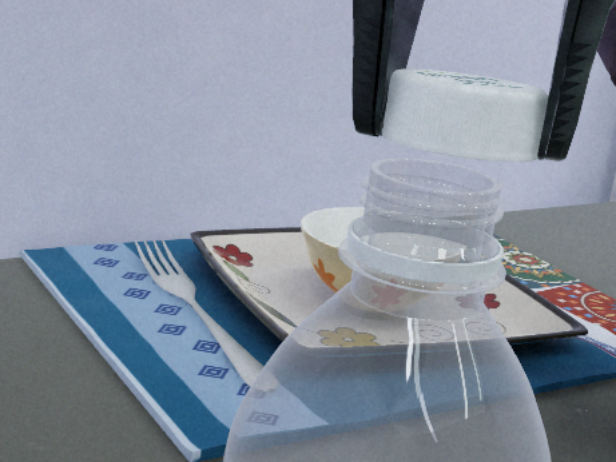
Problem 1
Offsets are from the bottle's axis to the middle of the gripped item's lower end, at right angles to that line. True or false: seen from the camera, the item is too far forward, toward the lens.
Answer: False
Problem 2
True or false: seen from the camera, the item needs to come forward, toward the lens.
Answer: True
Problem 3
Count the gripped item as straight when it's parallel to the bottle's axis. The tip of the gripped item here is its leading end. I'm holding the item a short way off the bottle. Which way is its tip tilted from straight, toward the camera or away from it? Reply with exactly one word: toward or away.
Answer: toward
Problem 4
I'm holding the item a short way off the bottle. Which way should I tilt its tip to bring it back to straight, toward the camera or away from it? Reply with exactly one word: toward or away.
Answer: away
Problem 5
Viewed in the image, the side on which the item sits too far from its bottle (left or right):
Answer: Right
